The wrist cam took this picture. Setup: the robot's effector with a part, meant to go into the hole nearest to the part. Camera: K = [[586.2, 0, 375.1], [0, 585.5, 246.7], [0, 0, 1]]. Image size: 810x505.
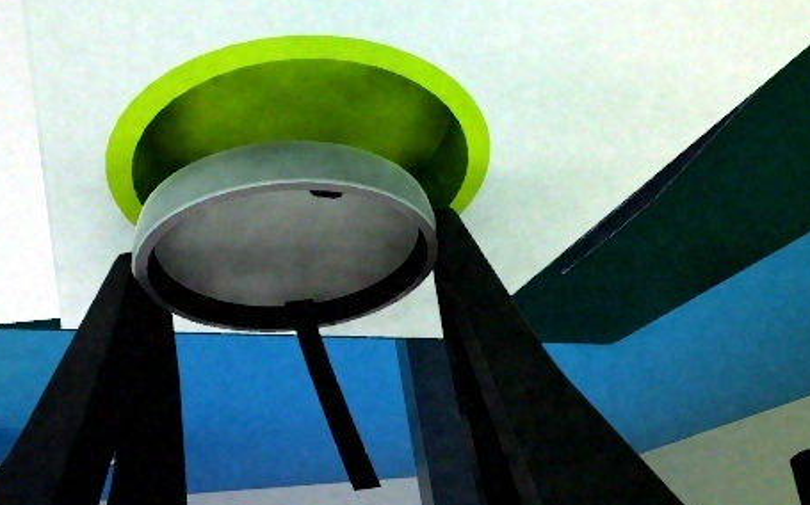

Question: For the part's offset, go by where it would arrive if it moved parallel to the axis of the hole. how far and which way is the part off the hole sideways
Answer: 3.5 mm left
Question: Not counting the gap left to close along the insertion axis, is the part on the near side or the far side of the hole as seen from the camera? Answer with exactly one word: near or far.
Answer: far
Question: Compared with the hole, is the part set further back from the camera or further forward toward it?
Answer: Further back
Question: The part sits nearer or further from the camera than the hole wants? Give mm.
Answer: Further, 4.7 mm.
